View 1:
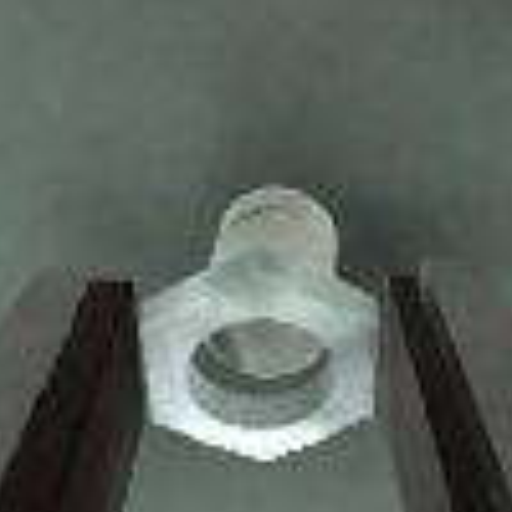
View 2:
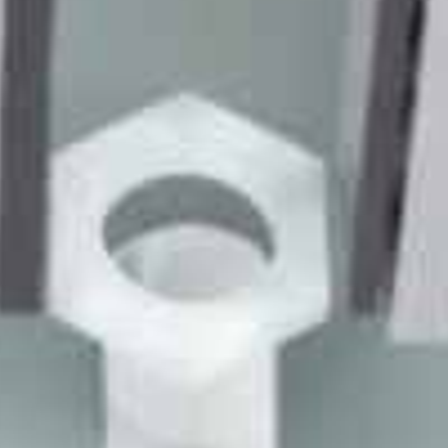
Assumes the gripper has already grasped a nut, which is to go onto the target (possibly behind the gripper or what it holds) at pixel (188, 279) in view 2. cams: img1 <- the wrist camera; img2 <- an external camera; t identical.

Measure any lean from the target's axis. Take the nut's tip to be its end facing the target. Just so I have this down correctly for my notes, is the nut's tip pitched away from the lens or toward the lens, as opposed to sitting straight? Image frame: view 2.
Away
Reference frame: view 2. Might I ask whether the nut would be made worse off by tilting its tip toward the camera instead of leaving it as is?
No
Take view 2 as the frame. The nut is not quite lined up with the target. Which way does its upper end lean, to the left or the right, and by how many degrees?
To the right, 4.5°
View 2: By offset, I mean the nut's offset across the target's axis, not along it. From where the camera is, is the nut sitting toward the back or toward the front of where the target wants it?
front
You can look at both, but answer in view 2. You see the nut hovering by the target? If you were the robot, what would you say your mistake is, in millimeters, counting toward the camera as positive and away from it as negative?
+0.6 mm
